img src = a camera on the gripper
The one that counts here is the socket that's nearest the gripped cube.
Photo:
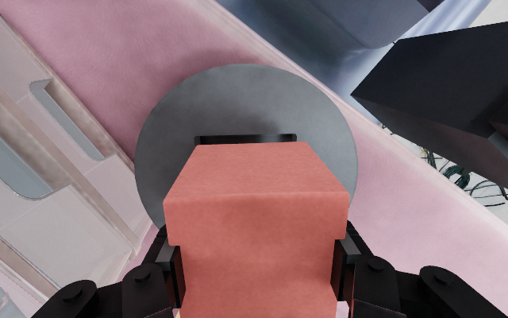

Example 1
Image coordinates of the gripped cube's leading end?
[252, 193]
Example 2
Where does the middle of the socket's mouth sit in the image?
[246, 182]
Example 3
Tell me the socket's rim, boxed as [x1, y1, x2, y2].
[193, 133, 297, 224]
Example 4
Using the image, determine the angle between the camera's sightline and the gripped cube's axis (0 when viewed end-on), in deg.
27
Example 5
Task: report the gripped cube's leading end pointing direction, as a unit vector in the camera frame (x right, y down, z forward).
[-0.04, -0.34, 0.94]
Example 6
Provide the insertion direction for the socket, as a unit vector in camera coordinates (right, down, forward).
[-0.01, -0.35, 0.94]
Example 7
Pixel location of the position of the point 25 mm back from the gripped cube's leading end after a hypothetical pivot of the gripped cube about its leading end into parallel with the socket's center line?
[252, 214]
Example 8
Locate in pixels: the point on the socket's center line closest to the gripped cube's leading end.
[245, 199]
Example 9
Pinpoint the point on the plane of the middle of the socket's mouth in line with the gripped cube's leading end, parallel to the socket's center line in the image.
[252, 176]
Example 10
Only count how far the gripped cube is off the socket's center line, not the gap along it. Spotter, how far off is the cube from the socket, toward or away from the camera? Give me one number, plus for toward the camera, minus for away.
+5 mm
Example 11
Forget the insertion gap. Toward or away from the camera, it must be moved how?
Away from the camera
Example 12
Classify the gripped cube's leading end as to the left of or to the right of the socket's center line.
right
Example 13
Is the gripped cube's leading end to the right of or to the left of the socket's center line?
right
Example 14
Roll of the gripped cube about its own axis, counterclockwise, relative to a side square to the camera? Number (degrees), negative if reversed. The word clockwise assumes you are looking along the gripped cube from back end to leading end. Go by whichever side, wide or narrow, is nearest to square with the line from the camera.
-2
